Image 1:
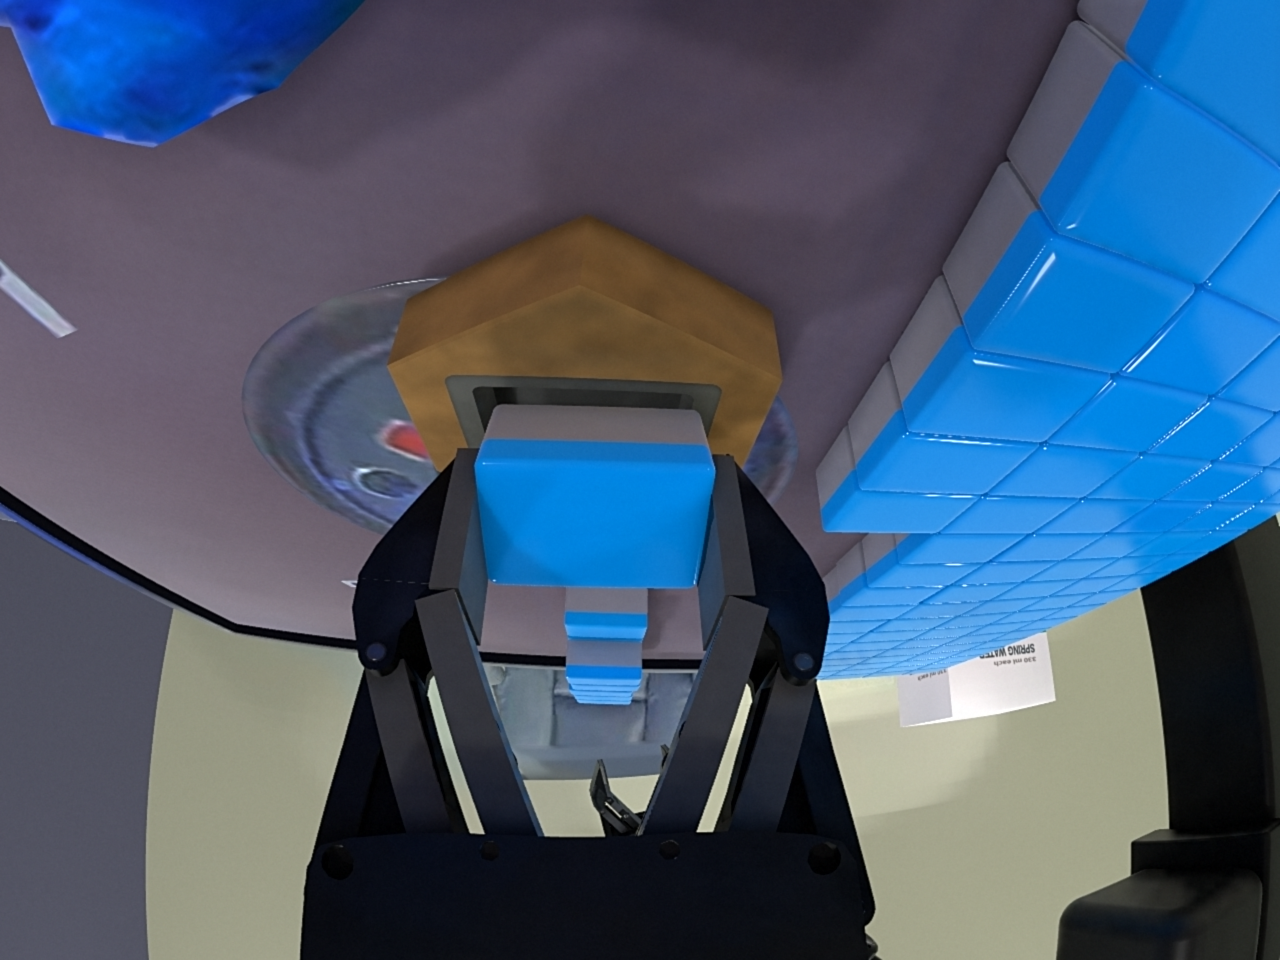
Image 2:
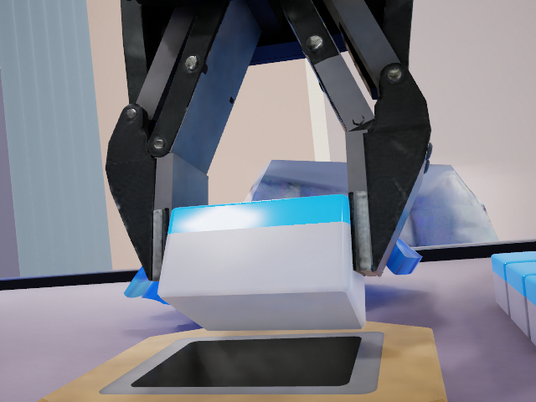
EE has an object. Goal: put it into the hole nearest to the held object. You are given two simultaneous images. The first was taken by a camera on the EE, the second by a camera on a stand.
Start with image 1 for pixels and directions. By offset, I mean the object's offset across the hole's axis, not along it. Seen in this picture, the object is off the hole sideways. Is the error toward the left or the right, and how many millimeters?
Toward the right, 4 mm

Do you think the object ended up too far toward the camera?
Yes

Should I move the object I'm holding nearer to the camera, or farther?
I should move it farther.

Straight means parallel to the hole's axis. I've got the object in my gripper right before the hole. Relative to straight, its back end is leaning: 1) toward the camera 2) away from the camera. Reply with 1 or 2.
1

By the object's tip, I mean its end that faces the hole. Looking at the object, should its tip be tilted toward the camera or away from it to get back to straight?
toward
